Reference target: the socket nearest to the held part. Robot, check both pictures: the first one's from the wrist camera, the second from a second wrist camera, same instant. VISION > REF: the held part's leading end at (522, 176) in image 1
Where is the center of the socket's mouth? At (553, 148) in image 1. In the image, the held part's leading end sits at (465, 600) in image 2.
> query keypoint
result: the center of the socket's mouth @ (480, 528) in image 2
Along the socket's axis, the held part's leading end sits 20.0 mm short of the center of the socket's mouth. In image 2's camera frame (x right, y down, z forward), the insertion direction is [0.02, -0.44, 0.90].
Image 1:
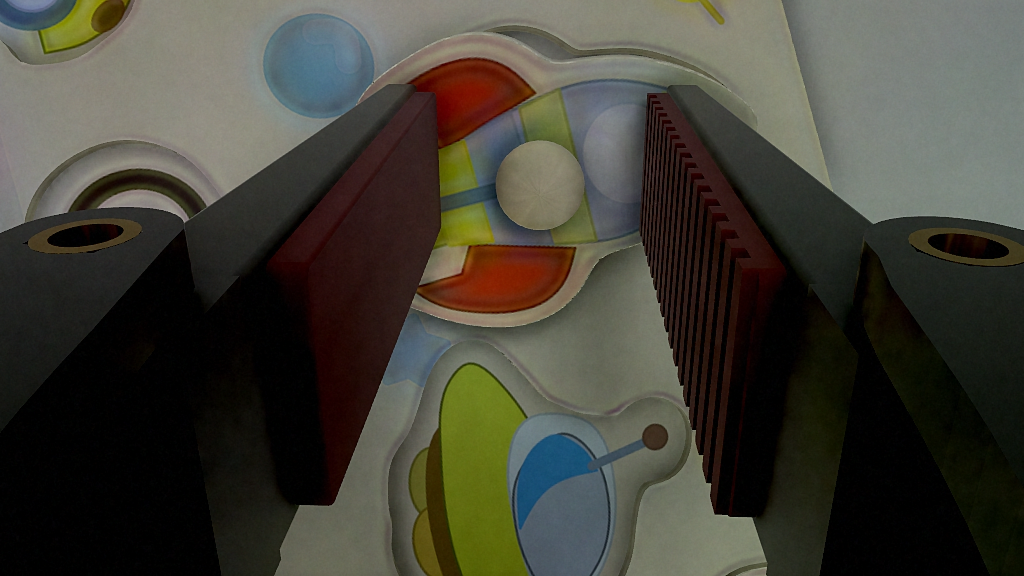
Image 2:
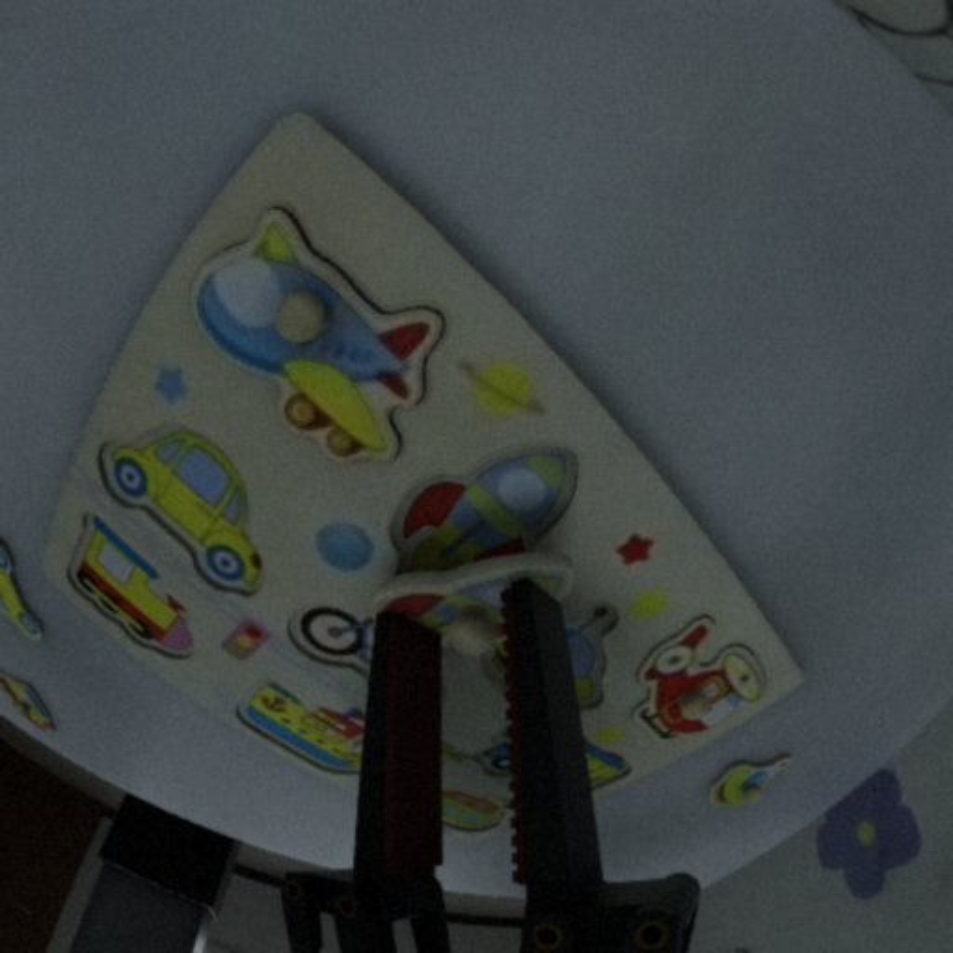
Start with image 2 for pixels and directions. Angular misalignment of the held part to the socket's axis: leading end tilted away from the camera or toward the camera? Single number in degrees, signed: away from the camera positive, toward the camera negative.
-25
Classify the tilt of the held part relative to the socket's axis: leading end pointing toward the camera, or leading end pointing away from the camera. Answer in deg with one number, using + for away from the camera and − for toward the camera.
-25
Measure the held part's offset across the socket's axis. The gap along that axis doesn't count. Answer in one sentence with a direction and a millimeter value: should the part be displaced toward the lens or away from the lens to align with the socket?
It should be displaced 12.0 mm toward the lens.
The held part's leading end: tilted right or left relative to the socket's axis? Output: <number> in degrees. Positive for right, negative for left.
-2
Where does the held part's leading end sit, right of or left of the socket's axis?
Left
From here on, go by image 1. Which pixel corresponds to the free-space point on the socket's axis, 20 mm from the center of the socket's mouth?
(578, 125)
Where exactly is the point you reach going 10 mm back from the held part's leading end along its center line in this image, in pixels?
(519, 191)
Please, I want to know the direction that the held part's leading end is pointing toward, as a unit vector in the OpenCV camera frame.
[0.05, -0.35, 0.94]
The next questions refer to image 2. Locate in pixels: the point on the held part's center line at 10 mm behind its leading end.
(465, 633)
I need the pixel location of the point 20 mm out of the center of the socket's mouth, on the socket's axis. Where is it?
(479, 568)
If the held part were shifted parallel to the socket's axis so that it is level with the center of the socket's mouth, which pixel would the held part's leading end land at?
(467, 560)
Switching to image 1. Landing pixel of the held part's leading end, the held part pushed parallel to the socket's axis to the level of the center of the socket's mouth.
(504, 193)
